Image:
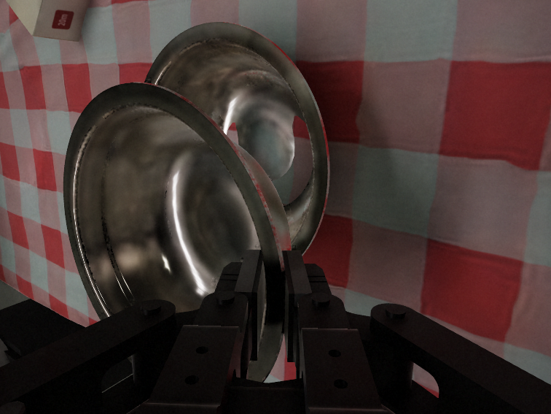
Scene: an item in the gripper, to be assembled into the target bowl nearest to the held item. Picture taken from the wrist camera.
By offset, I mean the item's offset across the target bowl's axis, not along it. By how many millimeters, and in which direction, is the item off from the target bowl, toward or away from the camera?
8.7 mm toward the camera

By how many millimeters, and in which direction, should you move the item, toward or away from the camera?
8.7 mm away from the camera

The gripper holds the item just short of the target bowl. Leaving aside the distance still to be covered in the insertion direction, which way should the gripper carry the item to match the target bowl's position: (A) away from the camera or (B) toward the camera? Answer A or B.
A

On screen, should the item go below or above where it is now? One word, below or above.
above
